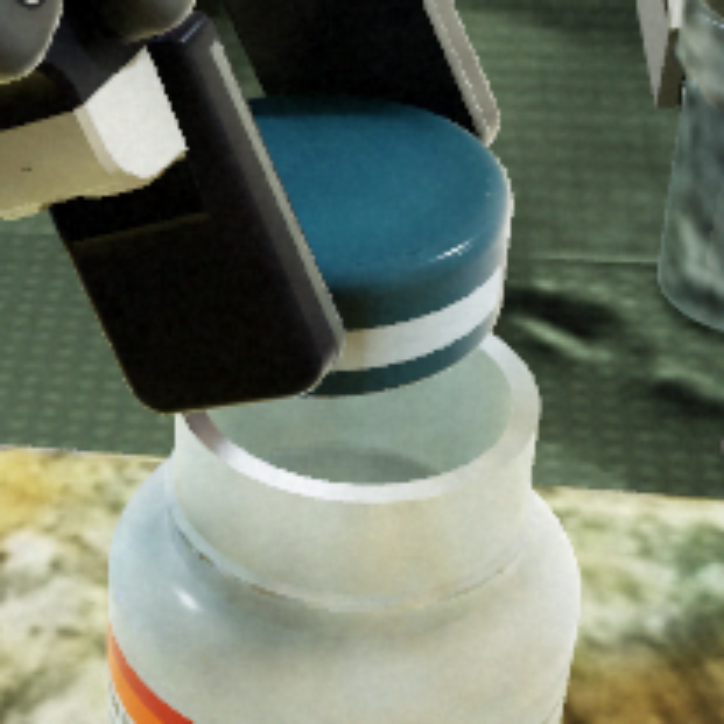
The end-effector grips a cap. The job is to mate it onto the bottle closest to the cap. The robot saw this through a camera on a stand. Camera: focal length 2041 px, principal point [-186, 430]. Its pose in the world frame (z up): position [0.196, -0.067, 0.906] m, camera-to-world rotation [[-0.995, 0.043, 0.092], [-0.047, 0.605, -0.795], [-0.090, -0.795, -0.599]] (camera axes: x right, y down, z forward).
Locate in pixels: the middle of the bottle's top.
[354, 390]

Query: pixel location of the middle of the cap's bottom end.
[308, 291]

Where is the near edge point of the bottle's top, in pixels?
[348, 502]

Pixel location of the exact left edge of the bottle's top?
[174, 378]

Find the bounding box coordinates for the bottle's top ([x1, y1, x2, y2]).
[176, 293, 540, 501]

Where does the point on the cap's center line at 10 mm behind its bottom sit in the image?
[312, 210]

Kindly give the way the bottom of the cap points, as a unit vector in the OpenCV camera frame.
[0.10, 0.80, 0.60]

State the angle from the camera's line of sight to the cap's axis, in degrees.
57 deg

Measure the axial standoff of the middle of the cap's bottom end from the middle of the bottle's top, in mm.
5.1 mm

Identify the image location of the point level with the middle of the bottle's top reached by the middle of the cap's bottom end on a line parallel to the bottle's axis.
[305, 331]

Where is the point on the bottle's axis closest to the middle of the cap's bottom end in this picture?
[357, 350]

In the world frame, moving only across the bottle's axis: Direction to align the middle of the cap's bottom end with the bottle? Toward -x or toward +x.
-x

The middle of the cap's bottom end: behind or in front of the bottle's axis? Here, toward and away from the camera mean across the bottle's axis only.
Behind

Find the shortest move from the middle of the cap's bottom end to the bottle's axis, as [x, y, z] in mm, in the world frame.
[-3.4, 11.0, 0.0]

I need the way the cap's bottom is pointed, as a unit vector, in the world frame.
[-0.01, 0.00, -1.00]

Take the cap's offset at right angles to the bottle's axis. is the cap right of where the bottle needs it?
no

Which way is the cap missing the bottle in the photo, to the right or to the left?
It's missing it to the left.

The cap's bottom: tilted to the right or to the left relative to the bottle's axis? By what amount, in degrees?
Right, 1 deg
